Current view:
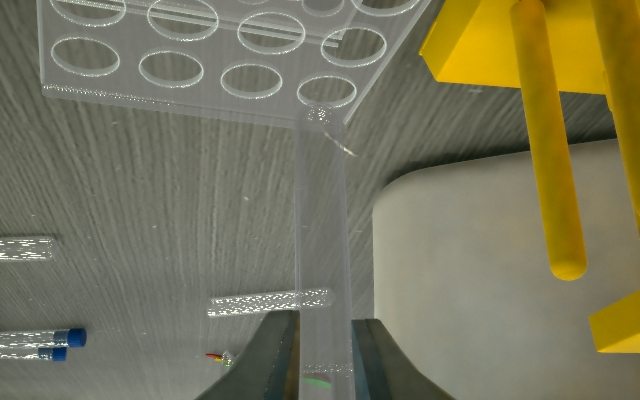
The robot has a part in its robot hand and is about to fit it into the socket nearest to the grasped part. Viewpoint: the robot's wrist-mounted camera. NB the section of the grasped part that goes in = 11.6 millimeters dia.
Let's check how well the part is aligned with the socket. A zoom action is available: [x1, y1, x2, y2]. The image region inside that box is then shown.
[200, 0, 470, 270]
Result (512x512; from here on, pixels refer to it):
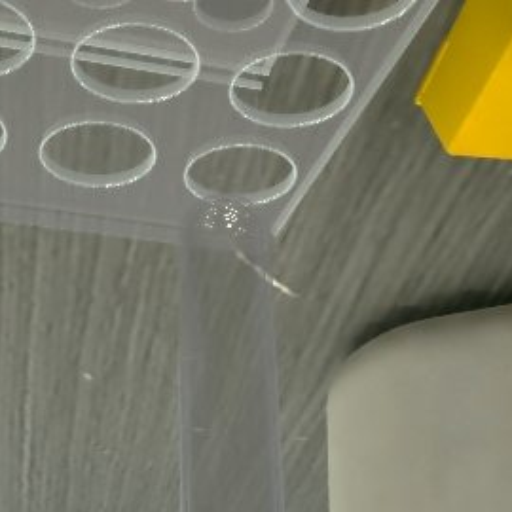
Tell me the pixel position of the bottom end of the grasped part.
[223, 201]
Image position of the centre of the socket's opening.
[240, 177]
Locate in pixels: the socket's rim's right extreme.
[294, 175]
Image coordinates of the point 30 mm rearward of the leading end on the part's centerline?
[229, 414]
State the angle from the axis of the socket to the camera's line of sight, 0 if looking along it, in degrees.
57.7 deg
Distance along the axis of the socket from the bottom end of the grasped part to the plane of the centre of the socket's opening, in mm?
3.4 mm
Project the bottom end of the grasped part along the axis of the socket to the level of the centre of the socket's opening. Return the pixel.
[222, 178]
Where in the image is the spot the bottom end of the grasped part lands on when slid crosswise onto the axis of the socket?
[241, 200]
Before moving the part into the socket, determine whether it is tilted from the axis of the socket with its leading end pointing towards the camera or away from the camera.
away
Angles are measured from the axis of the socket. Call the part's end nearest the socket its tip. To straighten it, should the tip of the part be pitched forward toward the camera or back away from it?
The tip should be pitched forward toward the camera.
